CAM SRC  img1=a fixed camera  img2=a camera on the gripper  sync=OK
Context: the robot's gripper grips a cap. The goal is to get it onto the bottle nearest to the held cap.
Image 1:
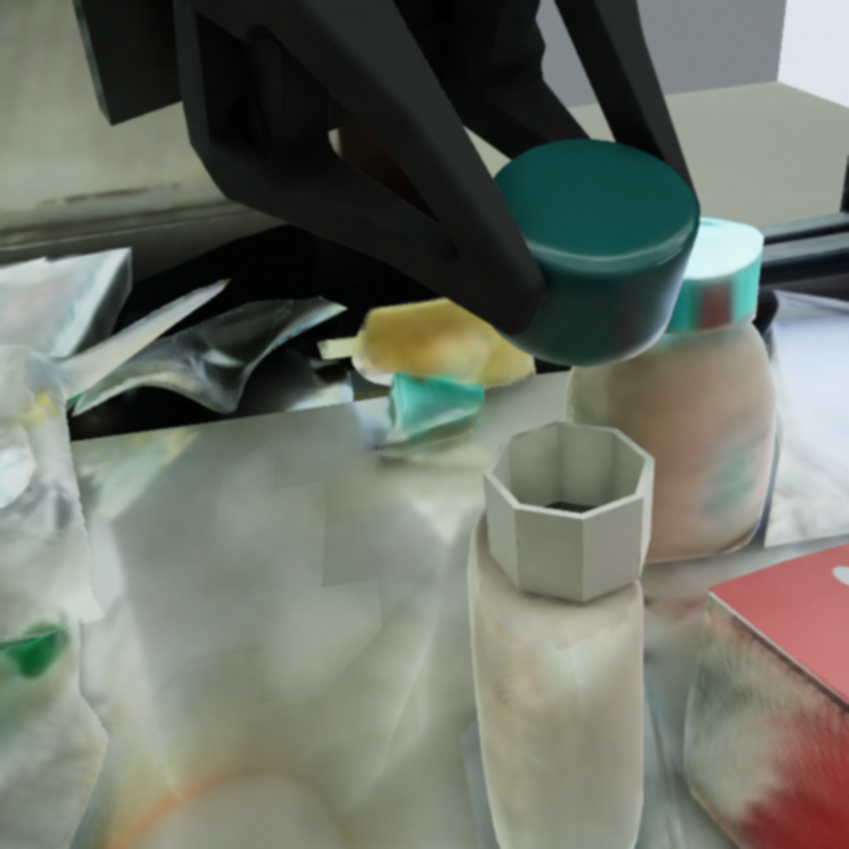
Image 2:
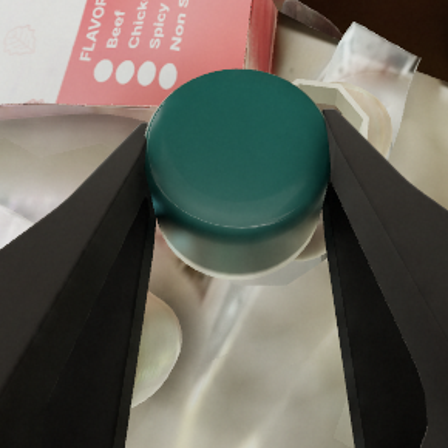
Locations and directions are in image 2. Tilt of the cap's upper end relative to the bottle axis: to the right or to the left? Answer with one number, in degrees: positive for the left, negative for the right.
-7
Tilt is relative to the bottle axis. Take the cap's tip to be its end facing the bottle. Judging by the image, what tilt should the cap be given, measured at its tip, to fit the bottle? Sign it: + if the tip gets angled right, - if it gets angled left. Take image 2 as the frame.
7°
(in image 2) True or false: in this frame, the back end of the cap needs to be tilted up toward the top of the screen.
False
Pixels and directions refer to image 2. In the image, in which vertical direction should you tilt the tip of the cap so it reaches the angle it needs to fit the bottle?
Up
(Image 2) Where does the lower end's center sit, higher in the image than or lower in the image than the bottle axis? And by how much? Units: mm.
Lower, 17 mm
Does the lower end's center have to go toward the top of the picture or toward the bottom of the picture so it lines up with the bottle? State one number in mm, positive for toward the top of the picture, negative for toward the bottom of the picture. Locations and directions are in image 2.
17
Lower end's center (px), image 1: [575, 294]
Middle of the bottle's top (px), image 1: [568, 465]
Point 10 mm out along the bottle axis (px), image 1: [568, 417]
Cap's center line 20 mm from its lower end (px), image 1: [591, 208]
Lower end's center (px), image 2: [238, 193]
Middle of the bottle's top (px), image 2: [312, 132]
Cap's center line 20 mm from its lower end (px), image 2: [238, 143]
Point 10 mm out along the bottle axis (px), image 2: [312, 123]
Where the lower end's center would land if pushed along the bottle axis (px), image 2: [250, 202]
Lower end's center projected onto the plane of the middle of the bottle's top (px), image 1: [575, 396]
